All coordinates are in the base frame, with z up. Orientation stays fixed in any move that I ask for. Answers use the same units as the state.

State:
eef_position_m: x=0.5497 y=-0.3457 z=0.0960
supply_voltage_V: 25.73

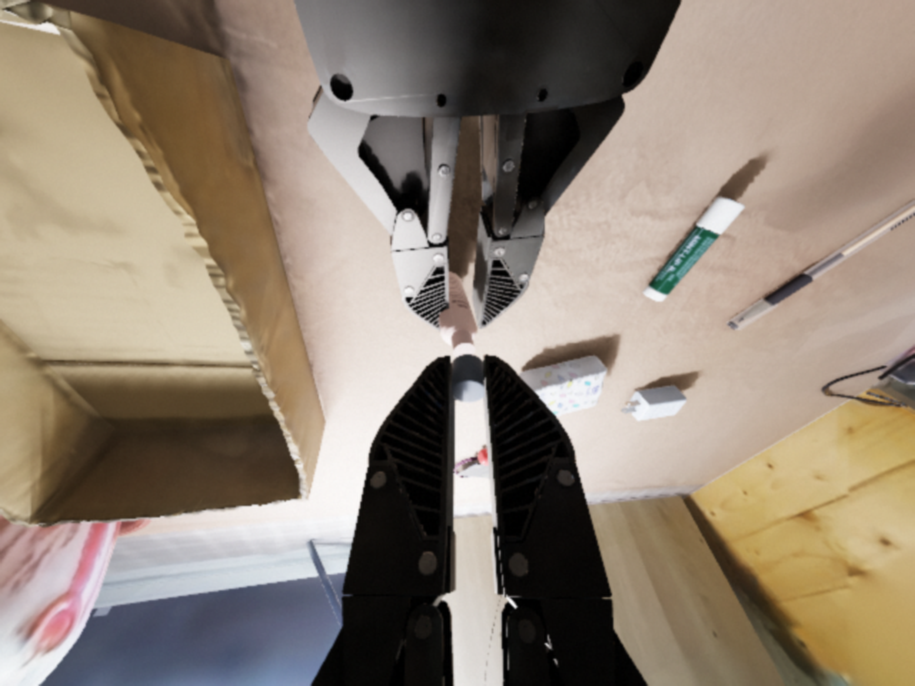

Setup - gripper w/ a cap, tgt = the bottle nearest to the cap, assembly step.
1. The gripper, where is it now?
x=0.5497 y=-0.3457 z=0.0960
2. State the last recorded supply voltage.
25.73 V
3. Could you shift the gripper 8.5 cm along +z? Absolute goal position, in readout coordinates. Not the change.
x=0.5497 y=-0.3457 z=0.1810
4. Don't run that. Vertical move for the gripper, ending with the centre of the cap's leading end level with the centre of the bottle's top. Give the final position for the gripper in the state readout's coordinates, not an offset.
x=0.5497 y=-0.3457 z=0.0778
